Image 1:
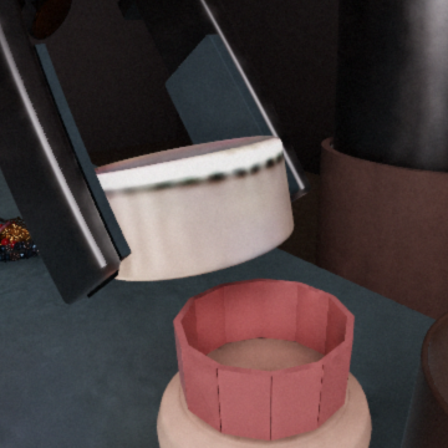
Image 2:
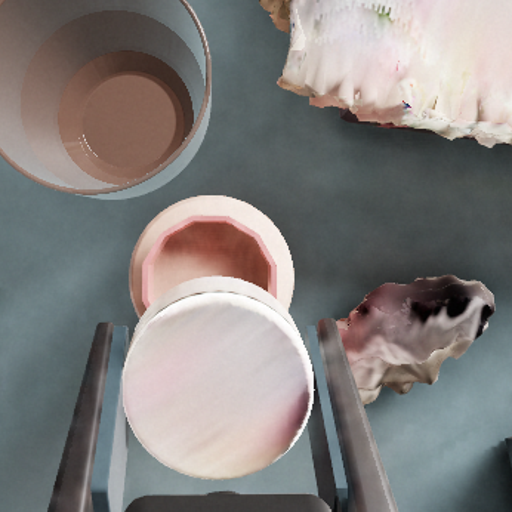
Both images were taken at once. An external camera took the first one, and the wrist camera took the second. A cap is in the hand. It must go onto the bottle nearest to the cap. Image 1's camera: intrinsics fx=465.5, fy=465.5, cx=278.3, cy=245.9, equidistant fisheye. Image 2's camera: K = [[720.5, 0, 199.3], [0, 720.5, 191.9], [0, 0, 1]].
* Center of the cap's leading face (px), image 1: [194, 245]
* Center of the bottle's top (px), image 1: [264, 319]
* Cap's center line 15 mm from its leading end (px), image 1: [180, 172]
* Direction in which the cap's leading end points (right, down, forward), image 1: [0.15, 0.95, 0.29]
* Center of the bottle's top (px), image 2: [209, 282]
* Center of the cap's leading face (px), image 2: [216, 359]
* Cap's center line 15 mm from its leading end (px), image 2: [217, 383]
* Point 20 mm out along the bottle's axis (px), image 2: [207, 287]
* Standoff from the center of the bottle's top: 11.2 mm
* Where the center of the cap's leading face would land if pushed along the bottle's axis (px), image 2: [216, 352]
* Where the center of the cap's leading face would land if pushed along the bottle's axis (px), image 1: [197, 293]
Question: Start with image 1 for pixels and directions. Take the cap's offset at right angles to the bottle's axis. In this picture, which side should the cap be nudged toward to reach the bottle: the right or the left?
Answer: It should be nudged toward the right.
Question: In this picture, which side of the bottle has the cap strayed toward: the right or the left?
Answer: It has strayed toward the left.
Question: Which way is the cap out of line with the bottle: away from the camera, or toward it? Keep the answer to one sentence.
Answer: It is out of line away from the camera.
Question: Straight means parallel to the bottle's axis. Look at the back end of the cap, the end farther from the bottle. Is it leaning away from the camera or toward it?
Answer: Away
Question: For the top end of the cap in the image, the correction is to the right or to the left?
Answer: right
